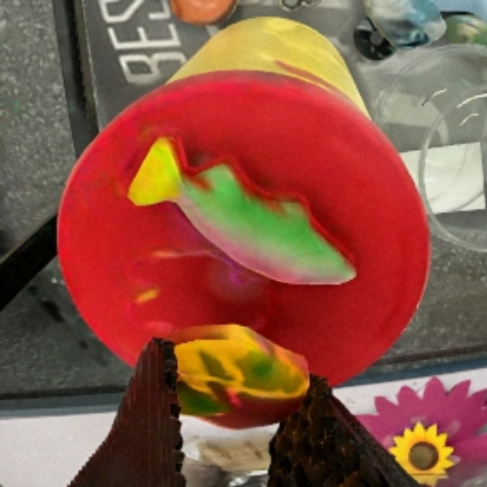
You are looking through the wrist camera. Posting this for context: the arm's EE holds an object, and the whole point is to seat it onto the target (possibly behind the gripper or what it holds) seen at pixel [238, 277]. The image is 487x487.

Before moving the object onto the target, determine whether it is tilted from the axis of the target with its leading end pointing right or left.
Left
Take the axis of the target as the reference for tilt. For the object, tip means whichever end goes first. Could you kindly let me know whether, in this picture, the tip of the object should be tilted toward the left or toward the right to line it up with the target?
The tip should be tilted toward the right.
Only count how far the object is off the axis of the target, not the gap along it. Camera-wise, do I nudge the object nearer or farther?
nearer
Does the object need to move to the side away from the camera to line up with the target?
No
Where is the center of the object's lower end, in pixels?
(228, 372)
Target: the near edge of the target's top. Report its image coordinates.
(264, 87)
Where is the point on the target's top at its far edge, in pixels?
(220, 402)
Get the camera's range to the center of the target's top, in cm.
11.3 cm
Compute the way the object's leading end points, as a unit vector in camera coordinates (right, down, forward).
[0.05, -0.63, 0.78]
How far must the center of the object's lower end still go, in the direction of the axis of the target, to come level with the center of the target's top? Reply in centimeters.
2.23 cm
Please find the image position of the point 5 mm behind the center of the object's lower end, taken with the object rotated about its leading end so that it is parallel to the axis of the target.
(226, 391)
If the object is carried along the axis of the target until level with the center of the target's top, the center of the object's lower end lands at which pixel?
(238, 304)
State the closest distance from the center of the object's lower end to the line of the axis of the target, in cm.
0.76
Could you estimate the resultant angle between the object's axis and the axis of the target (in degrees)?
4
